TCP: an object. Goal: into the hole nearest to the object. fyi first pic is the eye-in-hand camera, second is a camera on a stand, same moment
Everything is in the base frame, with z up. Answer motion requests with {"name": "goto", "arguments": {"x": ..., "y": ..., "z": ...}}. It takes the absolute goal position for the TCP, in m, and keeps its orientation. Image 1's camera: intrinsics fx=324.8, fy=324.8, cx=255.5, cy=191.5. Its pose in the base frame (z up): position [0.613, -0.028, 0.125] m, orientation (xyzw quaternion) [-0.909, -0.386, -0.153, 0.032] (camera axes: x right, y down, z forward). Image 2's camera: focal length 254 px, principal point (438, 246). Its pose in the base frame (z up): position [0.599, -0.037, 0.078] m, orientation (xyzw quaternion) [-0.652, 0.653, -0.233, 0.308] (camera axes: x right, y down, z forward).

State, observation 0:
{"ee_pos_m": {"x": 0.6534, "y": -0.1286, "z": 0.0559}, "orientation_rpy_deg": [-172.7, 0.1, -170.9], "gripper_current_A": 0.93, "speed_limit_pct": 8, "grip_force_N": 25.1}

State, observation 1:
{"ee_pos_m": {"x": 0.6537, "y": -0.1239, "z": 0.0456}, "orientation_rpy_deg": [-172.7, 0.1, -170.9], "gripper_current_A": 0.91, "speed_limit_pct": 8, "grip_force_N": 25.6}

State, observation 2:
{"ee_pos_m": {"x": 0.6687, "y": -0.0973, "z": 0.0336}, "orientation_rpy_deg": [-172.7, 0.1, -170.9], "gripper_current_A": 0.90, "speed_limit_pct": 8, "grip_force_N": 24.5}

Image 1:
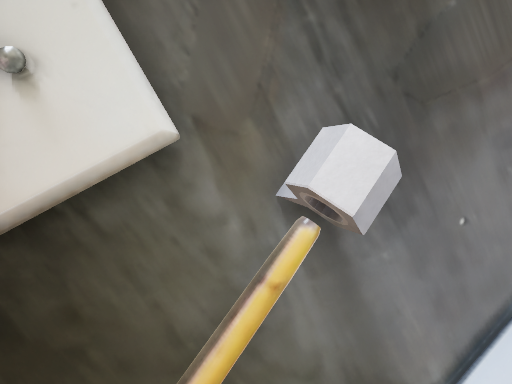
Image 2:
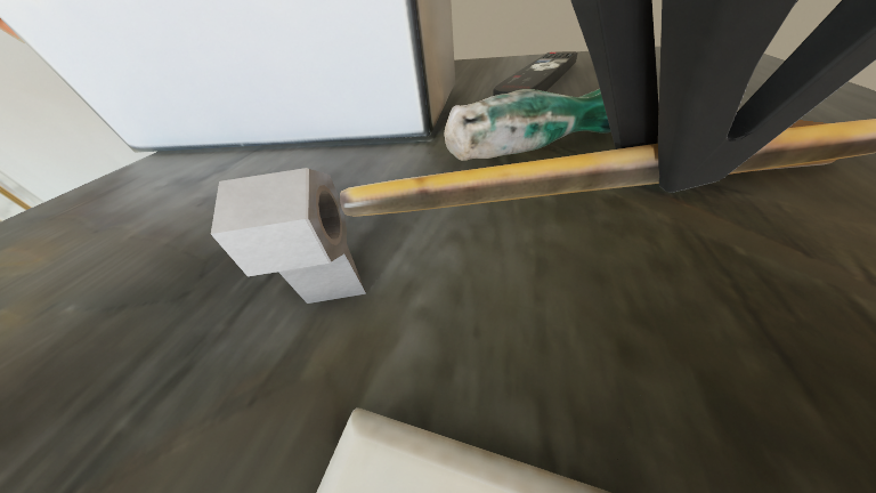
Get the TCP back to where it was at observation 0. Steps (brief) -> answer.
Now at {"x": 0.6687, "y": -0.0973, "z": 0.0336}
Move by {"x": -0.0153, "y": -0.0313, "z": 0.0223}
x: 0.6687 - 0.0153 = 0.6534
y: -0.0973 - 0.0313 = -0.1286
z: 0.0336 + 0.0223 = 0.0559
Answer: {"name": "goto", "arguments": {"x": 0.6534, "y": -0.1286, "z": 0.0559}}
